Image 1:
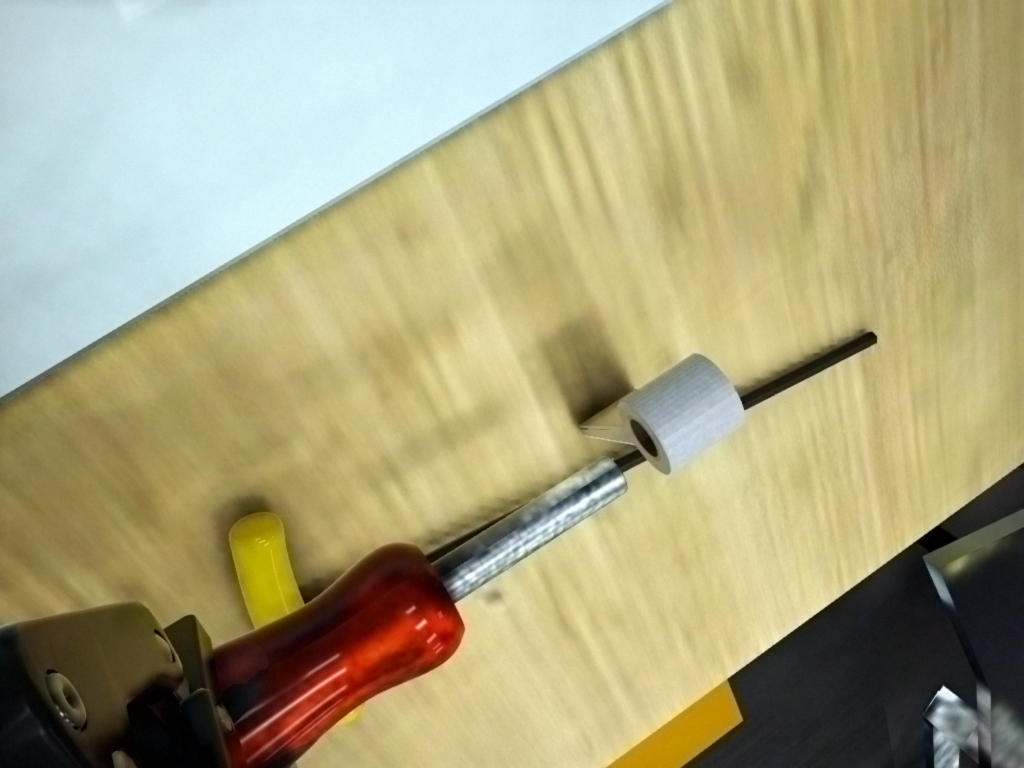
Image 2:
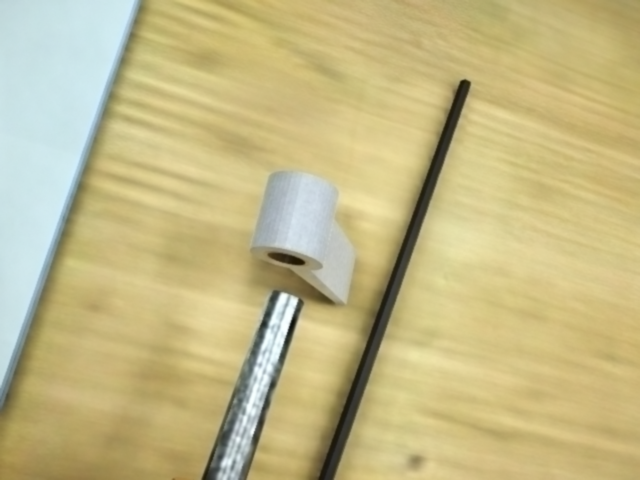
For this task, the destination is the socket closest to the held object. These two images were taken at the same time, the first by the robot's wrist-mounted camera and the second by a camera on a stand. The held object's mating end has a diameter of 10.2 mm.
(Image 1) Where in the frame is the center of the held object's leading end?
(614, 473)
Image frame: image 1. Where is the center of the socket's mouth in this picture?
(643, 438)
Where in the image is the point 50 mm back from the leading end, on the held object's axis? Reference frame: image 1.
(437, 586)
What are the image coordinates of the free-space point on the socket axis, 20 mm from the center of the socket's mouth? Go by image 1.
(576, 482)
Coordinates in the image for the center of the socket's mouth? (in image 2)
(286, 259)
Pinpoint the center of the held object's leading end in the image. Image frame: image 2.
(286, 297)
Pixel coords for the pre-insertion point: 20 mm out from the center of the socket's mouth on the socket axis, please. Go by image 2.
(269, 328)
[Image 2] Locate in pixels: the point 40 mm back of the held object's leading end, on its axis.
(234, 449)
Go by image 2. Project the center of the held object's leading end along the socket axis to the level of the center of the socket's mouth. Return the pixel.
(295, 259)
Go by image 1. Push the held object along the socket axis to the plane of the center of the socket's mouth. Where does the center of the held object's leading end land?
(651, 449)
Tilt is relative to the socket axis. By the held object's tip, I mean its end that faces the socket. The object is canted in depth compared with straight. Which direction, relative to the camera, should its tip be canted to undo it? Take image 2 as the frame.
Toward the camera
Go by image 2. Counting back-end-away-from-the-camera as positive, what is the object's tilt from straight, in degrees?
-6 degrees
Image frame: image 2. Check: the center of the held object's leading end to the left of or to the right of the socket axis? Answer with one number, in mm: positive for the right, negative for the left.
2.5
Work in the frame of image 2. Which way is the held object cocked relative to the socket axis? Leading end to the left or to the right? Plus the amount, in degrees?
Right, 6°
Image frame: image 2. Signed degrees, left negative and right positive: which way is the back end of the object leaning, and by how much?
-6°
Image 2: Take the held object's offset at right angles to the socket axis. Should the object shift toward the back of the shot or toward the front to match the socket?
Toward the back
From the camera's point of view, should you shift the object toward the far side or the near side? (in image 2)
The far side
